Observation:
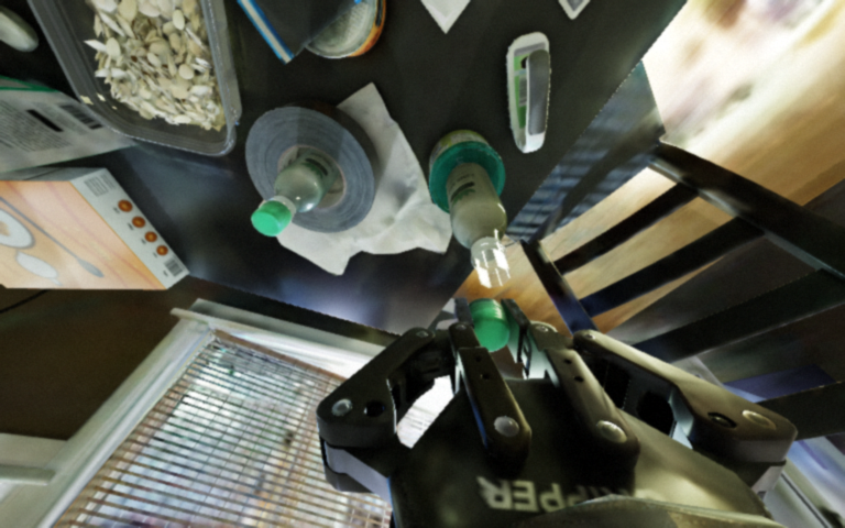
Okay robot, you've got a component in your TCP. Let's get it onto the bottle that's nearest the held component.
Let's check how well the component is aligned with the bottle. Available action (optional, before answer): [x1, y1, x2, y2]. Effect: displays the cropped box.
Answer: [390, 230, 520, 360]
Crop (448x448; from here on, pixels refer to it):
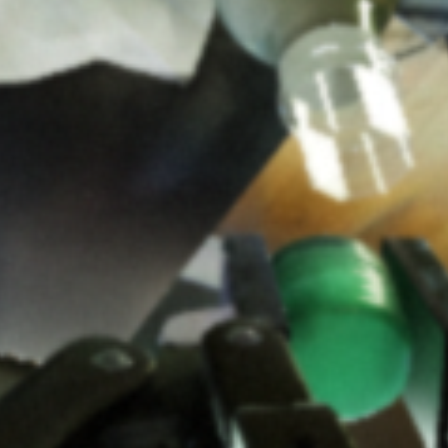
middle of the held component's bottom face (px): (320, 290)
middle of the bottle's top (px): (359, 161)
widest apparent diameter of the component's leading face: 136 px
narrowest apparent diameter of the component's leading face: 109 px
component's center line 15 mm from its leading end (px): (334, 344)
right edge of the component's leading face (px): (388, 276)
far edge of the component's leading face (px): (335, 342)
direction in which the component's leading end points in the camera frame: [0.06, -0.43, 0.90]
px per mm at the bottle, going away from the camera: 3.8
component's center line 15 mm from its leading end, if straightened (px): (334, 358)
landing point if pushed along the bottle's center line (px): (307, 224)
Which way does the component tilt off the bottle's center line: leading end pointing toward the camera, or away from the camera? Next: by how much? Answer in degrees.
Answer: away, 14°
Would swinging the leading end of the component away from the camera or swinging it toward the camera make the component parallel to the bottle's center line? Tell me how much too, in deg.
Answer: toward, 14°
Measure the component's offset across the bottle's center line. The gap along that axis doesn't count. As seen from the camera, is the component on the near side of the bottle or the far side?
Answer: far
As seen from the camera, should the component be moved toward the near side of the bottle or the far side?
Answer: near
